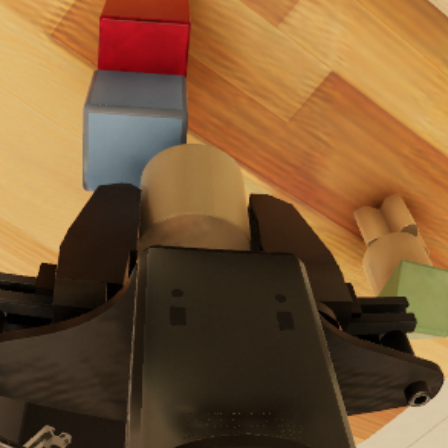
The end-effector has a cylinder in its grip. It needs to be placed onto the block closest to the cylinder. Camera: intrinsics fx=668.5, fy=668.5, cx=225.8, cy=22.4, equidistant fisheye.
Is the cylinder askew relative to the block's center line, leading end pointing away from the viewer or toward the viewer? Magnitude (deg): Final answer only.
8° toward
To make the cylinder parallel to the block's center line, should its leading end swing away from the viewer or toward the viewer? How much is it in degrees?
8° away
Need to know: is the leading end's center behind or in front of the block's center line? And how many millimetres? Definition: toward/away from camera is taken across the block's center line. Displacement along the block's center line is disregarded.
4.4 mm behind
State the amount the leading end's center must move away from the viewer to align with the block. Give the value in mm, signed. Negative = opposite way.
-4.4
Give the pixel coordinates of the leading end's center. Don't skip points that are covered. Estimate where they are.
(192, 183)
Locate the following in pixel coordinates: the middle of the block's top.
(133, 154)
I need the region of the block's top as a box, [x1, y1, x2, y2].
[82, 106, 189, 199]
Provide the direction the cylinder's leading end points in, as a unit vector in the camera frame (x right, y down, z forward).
[-0.06, -0.44, 0.90]
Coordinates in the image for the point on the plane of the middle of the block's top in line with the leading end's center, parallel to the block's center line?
(191, 169)
